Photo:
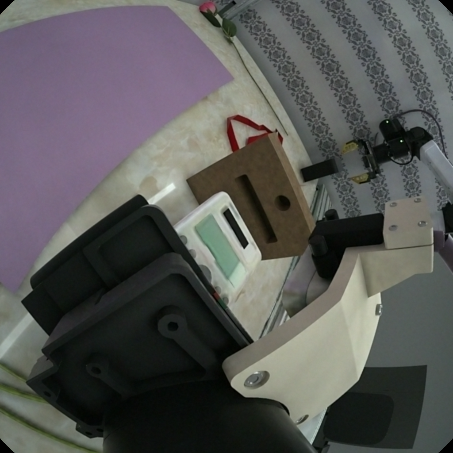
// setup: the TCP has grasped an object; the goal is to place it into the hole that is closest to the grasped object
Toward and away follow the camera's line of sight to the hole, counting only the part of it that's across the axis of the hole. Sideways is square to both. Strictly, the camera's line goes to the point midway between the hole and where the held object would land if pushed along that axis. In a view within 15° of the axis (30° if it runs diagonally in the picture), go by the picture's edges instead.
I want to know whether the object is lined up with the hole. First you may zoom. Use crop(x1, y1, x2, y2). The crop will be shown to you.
crop(160, 140, 330, 310)
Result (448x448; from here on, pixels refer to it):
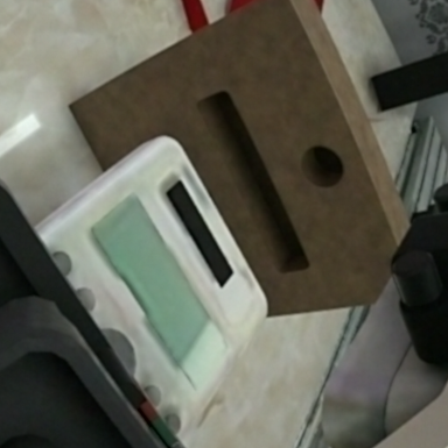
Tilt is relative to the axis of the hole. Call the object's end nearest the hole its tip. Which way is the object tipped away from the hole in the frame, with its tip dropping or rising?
rising
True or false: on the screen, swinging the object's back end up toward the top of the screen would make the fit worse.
False
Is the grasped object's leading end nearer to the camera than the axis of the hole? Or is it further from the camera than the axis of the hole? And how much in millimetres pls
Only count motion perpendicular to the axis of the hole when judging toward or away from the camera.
2 mm nearer
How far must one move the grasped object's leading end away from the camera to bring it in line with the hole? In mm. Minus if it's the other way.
2
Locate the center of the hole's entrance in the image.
[255, 186]
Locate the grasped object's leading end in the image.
[215, 226]
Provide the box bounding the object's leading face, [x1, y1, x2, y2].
[154, 135, 270, 305]
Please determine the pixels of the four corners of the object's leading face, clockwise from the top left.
[154, 145], [177, 135], [270, 302], [246, 305]
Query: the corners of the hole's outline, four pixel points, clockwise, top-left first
[194, 102], [227, 88], [312, 268], [278, 274]
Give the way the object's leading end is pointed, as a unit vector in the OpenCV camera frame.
[0.52, -0.52, 0.68]
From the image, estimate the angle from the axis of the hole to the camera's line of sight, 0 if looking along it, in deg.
37
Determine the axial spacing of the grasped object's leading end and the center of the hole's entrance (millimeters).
37
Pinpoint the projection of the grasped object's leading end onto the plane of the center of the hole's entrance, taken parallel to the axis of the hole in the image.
[258, 184]
